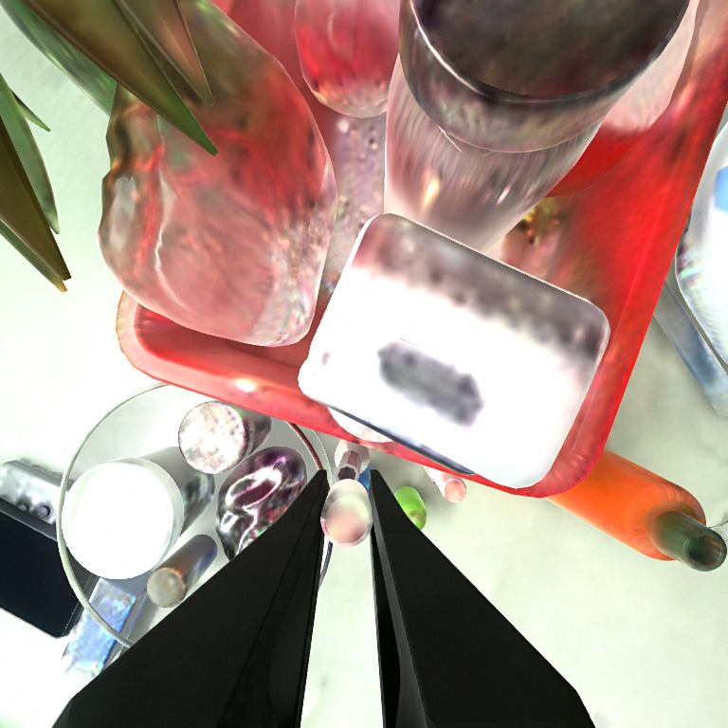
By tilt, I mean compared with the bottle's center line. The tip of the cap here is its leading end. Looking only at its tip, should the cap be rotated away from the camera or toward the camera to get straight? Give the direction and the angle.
Toward the camera, 14°
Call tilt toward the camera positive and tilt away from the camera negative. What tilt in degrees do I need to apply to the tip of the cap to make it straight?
+14°
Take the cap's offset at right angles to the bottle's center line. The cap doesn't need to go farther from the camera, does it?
Yes, it does.
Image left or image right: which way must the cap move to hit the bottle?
Image left
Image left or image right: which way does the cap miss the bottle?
Image right
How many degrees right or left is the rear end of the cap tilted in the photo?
2° right.
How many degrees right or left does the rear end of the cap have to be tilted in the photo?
2° left.
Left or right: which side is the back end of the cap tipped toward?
Right
